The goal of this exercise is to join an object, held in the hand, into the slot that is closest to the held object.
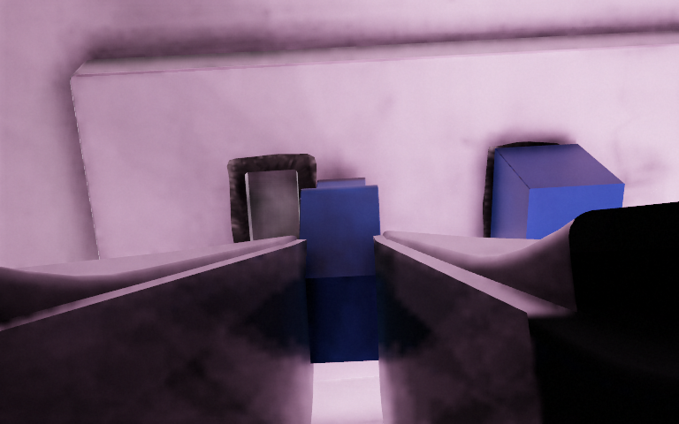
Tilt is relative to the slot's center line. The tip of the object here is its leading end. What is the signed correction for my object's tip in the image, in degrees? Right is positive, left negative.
-5°
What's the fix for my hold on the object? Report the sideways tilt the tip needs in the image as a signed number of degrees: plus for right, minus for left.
-5°
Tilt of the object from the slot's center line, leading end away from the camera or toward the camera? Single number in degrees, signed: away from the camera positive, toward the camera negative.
8
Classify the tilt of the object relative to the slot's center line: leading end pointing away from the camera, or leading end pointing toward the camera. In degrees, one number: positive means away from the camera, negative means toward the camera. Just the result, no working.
8
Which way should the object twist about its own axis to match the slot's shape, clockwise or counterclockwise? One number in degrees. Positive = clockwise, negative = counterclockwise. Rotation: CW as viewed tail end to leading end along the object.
1
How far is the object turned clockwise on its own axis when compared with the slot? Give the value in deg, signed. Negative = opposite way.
-1
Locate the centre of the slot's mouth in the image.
(275, 234)
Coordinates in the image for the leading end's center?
(345, 243)
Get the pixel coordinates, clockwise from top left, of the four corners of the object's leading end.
(317, 179), (365, 177), (372, 305), (326, 307)
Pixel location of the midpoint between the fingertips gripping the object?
(338, 268)
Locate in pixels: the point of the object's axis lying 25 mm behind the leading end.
(343, 314)
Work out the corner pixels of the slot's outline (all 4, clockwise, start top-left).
(243, 172), (298, 168), (305, 293), (254, 297)
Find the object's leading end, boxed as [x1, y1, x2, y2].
[317, 177, 372, 307]
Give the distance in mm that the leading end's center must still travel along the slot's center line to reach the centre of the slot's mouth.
4.2 mm
